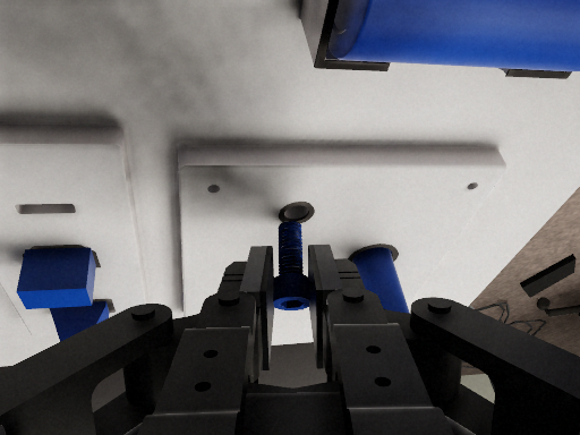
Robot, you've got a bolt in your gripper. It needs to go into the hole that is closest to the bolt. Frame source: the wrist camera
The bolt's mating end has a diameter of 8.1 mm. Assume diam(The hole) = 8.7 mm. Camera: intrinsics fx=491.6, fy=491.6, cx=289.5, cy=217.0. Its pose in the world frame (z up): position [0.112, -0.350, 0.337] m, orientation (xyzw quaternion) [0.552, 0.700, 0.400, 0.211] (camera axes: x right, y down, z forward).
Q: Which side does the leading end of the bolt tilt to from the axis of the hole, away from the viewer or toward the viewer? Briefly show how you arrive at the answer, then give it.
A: If it were straight, the bolt would be seen about 55° from end-on
It's seen about 60° from end-on
Its back end leans 60 - 55 = 5° away from the viewer, so its leading end points toward the viewer
So: toward
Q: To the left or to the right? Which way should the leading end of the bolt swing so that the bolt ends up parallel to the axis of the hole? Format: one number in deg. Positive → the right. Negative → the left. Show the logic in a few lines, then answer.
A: Leading end at (289, 225)
20 mm back along its center line: (291, 279)
If it were straight, that would be at (298, 276)
The difference has a component of 8.3 px to the left
At about 3.1 px/mm, that's 8.3 / 3.1 = 2.7 mm
Its back end leans asin(2.7 / 20) = 8° that way, so its leading end points to the right
So: -8
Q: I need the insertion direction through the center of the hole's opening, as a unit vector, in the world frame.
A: [0.00, 0.00, -1.00]
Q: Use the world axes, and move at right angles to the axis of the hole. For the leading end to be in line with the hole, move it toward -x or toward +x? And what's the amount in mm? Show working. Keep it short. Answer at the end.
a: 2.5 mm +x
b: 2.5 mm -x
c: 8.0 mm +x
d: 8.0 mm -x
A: Move to the right ≈ 3.1 mm, along [-0.41, 0.91, 0.00]
Move away from the viewer ≈ -1.3 mm, along [0.91, 0.41, 0.00]
x: 3.1 × -0.41 + -1.3 × 0.91 = -2.5 mm
So: b
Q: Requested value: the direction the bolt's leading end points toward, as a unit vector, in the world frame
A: [-0.14, 0.08, -0.99]
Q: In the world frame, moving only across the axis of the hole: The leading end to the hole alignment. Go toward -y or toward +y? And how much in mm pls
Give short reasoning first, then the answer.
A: Move to the right ≈ 3.1 mm, along [-0.41, 0.91, 0.00]
Move away from the viewer ≈ -1.3 mm, along [0.91, 0.41, 0.00]
y: 3.1 × 0.91 + -1.3 × 0.41 = 2.3 mm
So: +y, 2.3 mm
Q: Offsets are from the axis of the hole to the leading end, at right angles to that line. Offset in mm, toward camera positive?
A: -1.3 mm
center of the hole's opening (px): (296, 213)
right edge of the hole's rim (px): (309, 211)
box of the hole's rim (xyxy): [284, 205, 309, 221]
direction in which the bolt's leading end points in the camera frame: [-0.02, -0.86, 0.51]
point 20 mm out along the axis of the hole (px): (306, 262)
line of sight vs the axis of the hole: 53°
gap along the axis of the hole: 3.8 mm
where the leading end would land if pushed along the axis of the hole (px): (288, 217)
